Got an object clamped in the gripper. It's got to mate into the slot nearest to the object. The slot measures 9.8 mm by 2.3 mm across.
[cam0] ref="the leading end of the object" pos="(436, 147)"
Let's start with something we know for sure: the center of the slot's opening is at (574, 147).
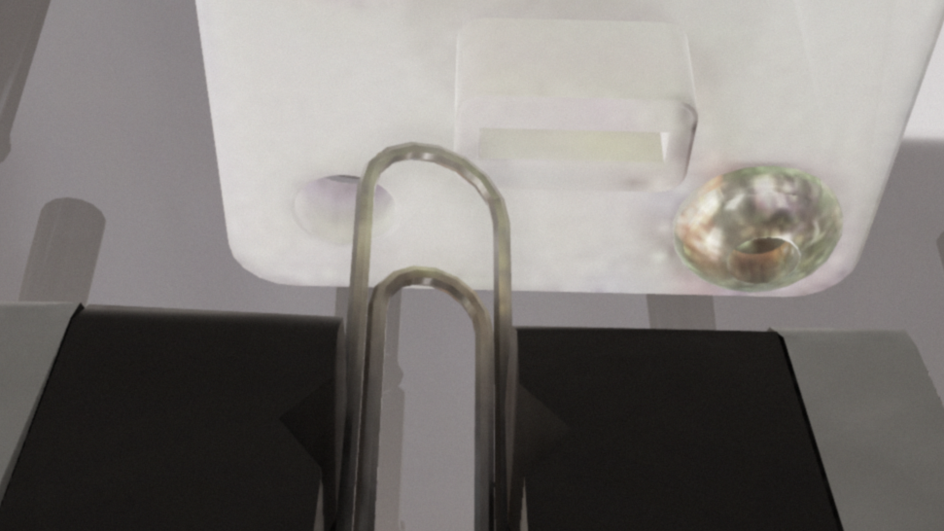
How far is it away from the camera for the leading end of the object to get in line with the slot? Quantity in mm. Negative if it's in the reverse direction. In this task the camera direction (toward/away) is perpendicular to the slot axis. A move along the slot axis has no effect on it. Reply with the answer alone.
4

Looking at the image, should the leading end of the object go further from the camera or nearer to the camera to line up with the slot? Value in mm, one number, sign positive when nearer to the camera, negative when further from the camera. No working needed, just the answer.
-4

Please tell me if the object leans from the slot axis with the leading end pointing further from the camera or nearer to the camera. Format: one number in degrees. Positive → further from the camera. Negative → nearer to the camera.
0

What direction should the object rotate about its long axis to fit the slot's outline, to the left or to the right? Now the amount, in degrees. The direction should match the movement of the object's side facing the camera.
Left, 21°

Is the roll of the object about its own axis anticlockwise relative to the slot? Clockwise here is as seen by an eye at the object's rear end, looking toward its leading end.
No

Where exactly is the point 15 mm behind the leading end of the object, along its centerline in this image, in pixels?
(429, 407)

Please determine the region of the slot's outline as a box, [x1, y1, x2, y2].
[479, 129, 669, 164]

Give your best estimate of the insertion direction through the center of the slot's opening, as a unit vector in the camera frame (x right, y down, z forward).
[0.01, -0.74, 0.67]

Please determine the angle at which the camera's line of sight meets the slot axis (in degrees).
46°

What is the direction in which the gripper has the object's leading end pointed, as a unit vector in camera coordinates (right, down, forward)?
[0.01, -0.74, 0.67]

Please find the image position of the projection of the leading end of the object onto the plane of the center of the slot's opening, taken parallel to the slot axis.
(438, 94)
